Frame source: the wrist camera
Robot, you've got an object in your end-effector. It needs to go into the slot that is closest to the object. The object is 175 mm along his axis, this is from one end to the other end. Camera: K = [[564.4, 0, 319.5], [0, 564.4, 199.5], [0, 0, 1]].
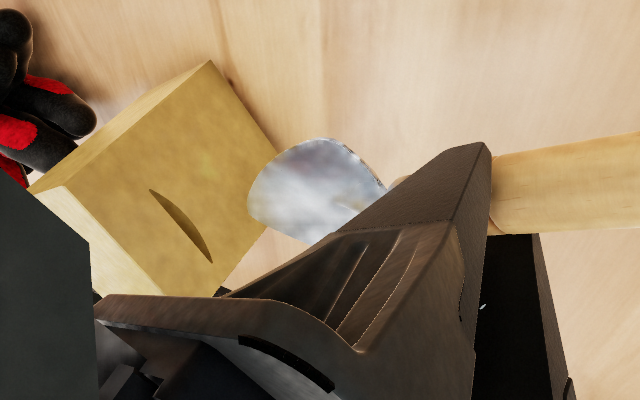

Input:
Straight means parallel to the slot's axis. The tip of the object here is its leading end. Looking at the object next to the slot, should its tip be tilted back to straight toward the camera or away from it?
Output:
Its tip should be tilted back toward the camera.

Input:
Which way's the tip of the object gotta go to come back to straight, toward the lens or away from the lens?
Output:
Toward

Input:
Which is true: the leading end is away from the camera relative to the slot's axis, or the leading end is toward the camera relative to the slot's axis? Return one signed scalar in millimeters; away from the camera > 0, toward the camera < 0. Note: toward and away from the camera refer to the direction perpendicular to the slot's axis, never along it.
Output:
7.2

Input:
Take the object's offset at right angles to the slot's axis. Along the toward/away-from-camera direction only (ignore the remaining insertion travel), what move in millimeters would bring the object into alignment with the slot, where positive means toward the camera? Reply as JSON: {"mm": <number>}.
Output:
{"mm": 7.2}

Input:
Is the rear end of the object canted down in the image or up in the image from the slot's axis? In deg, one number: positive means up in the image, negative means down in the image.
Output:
-1

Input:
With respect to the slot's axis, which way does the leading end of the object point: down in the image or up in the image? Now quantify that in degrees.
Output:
Up, 1°
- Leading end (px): (250, 213)
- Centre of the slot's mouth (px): (185, 223)
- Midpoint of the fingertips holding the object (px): (498, 180)
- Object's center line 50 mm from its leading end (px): (339, 203)
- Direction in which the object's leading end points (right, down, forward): [-0.62, 0.08, 0.78]
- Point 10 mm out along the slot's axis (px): (199, 221)
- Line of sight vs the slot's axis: 31°

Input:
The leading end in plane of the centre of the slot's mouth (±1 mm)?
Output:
No
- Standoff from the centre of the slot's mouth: 32.3 mm
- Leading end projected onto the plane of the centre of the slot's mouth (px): (201, 221)
